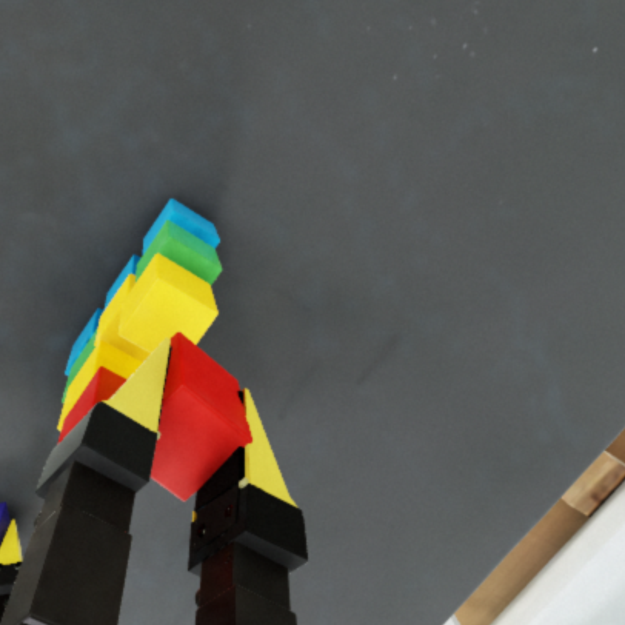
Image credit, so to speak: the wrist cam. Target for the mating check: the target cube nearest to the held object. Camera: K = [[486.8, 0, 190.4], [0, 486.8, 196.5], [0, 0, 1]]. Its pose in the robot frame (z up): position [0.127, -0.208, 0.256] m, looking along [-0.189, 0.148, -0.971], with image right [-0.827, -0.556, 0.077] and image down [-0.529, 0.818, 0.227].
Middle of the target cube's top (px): (168,324)
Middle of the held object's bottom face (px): (179,382)
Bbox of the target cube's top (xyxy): [116, 276, 220, 370]
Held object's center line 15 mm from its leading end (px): (181,412)
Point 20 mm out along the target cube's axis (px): (170,351)
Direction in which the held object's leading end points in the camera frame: [-0.07, -0.26, 0.96]
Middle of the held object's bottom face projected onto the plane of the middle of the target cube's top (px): (175,341)
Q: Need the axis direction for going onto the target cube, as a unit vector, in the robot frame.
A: [0.00, 0.00, -1.00]
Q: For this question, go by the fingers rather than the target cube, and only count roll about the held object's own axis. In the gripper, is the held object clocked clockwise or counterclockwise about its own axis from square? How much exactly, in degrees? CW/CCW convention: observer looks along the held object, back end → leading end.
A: Clockwise, 10°
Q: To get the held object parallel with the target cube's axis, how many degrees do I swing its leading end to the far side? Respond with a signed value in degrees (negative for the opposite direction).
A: 2
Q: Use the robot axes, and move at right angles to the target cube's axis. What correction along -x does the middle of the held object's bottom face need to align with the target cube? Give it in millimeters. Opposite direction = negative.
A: -7
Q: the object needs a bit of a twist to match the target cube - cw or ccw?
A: ccw
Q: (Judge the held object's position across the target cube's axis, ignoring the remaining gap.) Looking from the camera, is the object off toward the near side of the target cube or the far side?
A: Far side
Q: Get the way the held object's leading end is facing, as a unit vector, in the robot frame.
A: [0.01, -0.03, -1.00]
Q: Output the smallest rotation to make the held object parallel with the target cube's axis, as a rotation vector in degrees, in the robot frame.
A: [2, 1, 0]
